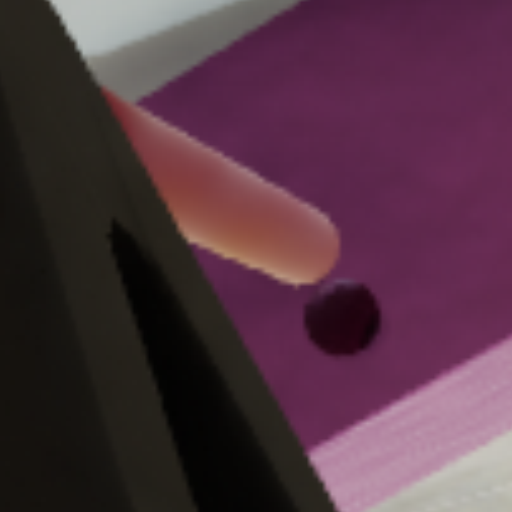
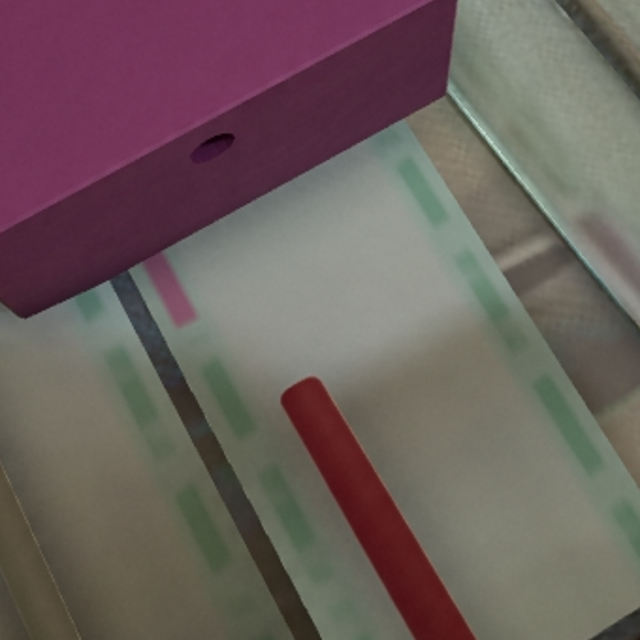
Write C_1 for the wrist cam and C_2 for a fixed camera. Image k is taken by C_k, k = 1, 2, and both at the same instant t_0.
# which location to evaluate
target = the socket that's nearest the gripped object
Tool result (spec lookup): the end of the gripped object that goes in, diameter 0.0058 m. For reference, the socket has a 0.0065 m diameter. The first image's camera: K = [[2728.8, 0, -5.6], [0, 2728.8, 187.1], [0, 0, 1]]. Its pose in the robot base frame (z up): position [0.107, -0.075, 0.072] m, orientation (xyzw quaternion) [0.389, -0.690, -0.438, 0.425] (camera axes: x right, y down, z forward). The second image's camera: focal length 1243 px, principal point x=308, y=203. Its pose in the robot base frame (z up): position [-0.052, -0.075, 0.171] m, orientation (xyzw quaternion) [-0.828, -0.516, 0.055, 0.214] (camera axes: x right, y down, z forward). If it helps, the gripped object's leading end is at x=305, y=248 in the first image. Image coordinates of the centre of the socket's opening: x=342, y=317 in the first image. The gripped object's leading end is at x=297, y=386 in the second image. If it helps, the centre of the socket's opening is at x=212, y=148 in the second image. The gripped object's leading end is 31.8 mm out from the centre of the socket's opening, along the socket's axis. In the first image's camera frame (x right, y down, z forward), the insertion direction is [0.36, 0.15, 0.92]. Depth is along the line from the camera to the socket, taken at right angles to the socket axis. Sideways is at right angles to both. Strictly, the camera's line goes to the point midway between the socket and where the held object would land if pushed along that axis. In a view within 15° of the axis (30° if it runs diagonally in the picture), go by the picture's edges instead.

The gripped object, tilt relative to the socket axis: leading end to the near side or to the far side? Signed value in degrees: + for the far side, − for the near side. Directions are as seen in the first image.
-1
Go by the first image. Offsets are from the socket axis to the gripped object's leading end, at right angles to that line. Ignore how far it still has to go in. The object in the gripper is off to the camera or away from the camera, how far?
To the camera, 4.3 mm.
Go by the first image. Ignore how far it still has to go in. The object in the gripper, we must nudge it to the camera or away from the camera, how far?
Away from the camera, 4.3 mm.
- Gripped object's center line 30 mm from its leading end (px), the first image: x=168, y=182
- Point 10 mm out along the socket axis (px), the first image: x=310, y=303
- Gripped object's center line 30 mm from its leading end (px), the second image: x=435, y=621
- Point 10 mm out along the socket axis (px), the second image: x=250, y=213
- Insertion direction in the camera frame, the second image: [-0.49, -0.82, 0.30]
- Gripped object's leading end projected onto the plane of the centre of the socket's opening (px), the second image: x=172, y=164
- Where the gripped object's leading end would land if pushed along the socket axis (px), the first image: x=407, y=300
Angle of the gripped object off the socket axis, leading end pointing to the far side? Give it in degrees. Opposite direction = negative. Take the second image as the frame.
-1
